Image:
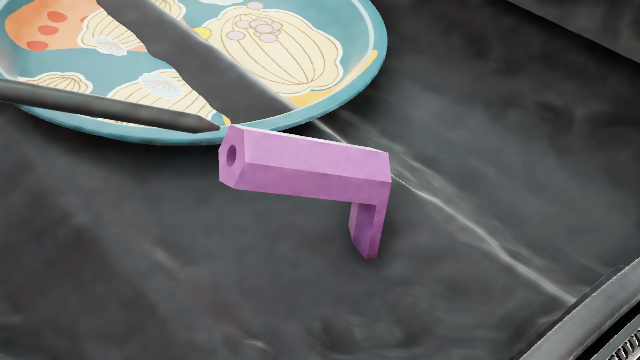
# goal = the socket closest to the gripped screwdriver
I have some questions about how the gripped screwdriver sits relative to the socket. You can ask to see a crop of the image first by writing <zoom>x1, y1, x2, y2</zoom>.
<zoom>110, 70, 240, 200</zoom>
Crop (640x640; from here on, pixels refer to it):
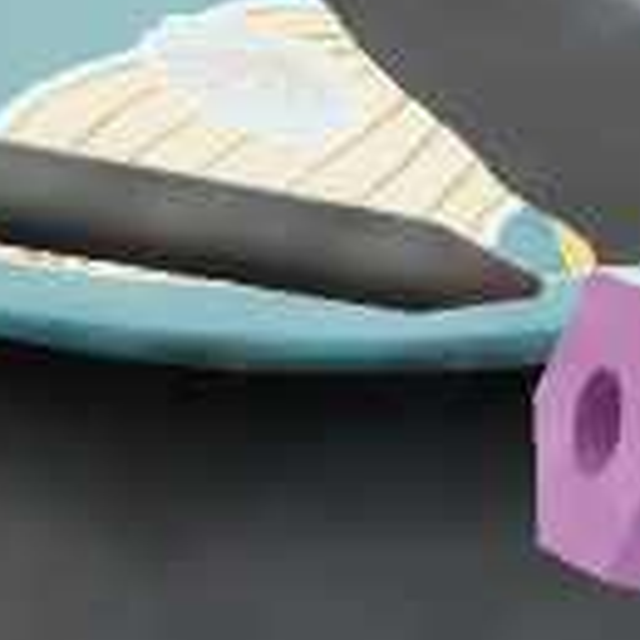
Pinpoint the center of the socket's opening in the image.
(597, 422)
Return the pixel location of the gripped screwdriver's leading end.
(536, 286)
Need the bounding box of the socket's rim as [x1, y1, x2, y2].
[572, 366, 622, 478]
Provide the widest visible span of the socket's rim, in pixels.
113 px
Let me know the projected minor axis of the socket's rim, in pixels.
47 px
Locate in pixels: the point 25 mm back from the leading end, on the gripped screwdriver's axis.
(97, 208)
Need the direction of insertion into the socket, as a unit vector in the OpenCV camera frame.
[0.84, 0.11, 0.53]
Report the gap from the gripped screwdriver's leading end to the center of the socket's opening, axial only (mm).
3 mm
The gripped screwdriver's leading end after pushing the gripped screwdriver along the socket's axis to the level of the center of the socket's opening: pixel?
(591, 295)
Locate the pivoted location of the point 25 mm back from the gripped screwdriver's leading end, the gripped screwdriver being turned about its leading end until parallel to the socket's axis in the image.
(84, 211)
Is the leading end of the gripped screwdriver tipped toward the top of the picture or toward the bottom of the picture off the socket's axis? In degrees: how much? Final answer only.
down, 1 degree
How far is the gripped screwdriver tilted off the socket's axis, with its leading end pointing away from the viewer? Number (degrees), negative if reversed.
4
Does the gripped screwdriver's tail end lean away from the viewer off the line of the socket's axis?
no
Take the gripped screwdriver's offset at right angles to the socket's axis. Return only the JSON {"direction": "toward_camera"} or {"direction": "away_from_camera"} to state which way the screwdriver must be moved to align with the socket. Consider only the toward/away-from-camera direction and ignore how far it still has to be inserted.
{"direction": "toward_camera"}
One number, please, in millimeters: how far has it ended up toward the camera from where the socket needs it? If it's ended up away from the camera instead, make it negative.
-3 mm
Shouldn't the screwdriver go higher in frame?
No
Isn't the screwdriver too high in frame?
Yes
